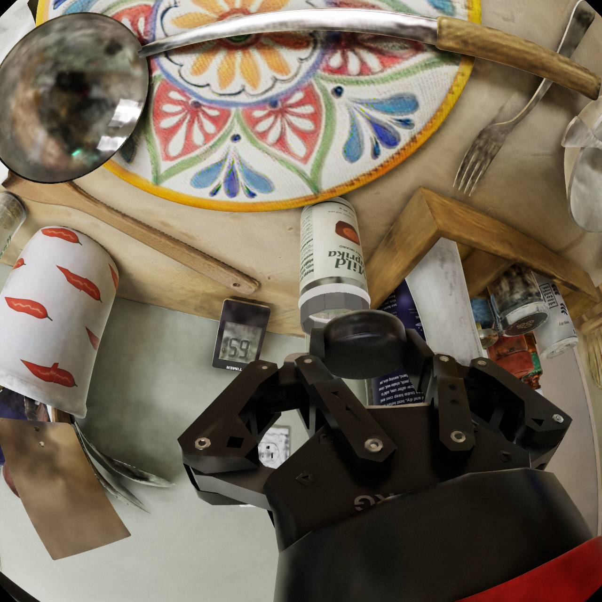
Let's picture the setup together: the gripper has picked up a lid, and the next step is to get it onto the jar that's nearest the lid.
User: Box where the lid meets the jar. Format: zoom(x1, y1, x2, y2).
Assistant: zoom(250, 200, 480, 430)
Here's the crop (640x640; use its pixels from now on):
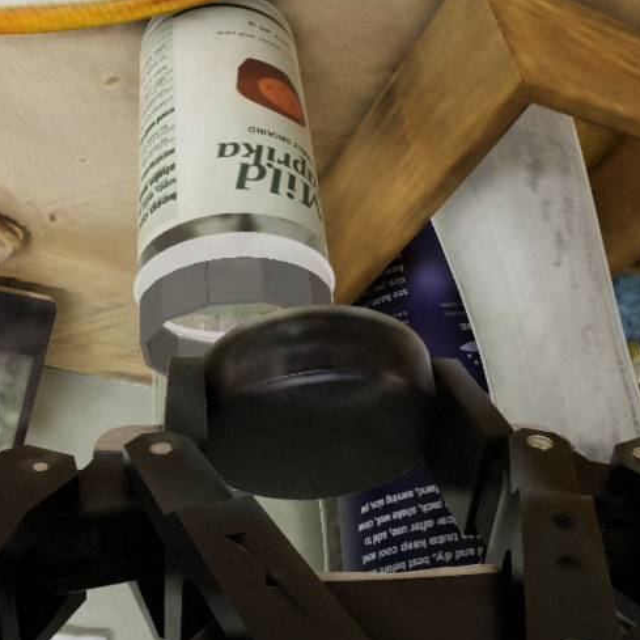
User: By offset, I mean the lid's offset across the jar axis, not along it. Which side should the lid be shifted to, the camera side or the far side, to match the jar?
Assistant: The far side, 6 mm.
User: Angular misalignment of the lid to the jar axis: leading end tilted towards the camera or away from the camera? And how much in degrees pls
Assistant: Away, 11 degrees
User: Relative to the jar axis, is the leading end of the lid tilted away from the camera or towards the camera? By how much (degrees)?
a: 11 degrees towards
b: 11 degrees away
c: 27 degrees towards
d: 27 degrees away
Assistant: b
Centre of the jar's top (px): (238, 349)
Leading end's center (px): (312, 381)
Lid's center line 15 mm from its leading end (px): (318, 441)
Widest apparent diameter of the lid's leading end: 238 px
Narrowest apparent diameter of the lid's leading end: 138 px
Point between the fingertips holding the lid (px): (310, 394)
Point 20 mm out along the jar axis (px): (242, 430)
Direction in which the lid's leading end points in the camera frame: [0.04, -0.73, 0.68]
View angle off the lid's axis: 55 degrees
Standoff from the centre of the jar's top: 12 mm
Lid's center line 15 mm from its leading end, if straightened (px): (318, 447)
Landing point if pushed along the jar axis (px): (307, 330)
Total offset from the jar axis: 17 mm
